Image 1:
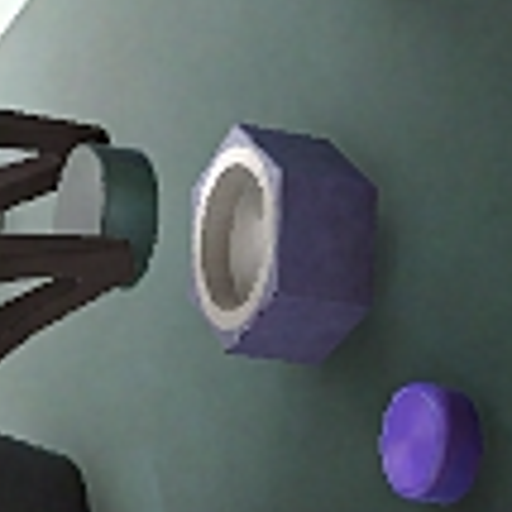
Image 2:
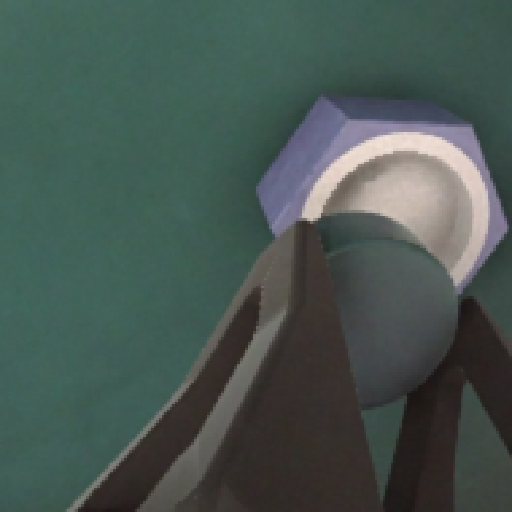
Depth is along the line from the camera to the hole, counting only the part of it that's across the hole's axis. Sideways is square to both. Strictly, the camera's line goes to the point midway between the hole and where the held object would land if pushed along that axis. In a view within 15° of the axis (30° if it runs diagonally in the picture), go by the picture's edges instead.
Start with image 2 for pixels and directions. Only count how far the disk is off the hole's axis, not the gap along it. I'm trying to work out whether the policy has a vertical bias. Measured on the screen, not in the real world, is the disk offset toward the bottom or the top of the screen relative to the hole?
Bottom
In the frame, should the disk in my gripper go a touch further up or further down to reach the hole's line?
up
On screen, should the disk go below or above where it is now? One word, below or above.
above
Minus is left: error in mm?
-18 mm
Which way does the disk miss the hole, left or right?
left
